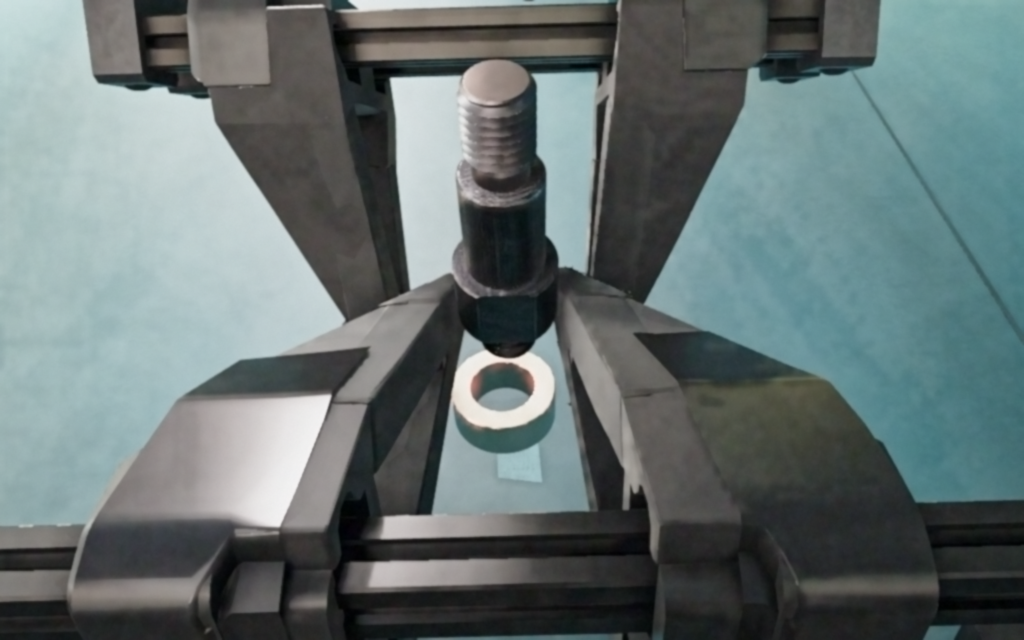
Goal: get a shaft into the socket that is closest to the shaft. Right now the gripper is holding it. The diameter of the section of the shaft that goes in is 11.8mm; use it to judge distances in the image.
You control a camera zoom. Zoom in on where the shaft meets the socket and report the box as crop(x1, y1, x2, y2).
crop(390, 170, 790, 570)
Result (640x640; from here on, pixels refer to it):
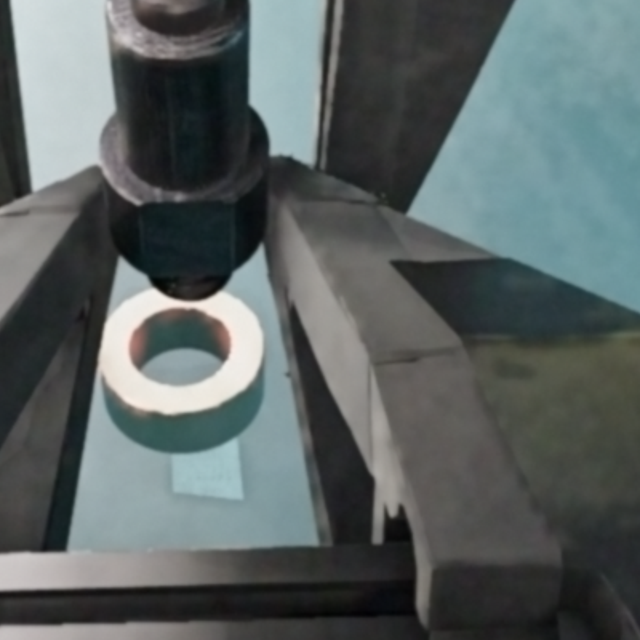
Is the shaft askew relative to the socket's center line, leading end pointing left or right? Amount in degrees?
left, 1°
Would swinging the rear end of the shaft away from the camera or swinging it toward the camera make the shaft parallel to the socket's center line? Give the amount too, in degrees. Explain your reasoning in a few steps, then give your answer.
Leading end at (188, 271)
30 mm back along its center line: (181, 122)
If it were straight, that would be at (175, 94)
The difference has a component of 26.1 px toward the camera
At about 5.51 px/mm, that's 26.1 / 5.51 = 4.7 mm
Its rear end leans asin(4.7 / 30) = 9° that way, so its leading end points away from the camera
Answer: away, 9°
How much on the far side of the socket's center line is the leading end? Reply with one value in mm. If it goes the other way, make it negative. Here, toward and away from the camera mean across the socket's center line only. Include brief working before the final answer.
Leading end at (188, 271), socket at (180, 345)
Gap along the axis ≈ 21.7 mm
Pushed straight in, it lands at (196, 373)
Its miss has a component of 28.7 px toward the camera
Scale that way ≈ 5.26 px/mm
Offset = 28.7 / 5.26 = 5.5 mm
Answer: -5.5
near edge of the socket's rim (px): (183, 386)
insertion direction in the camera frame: [0.05, 0.70, 0.71]
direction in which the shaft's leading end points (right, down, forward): [0.02, 0.58, 0.81]
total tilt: 9°
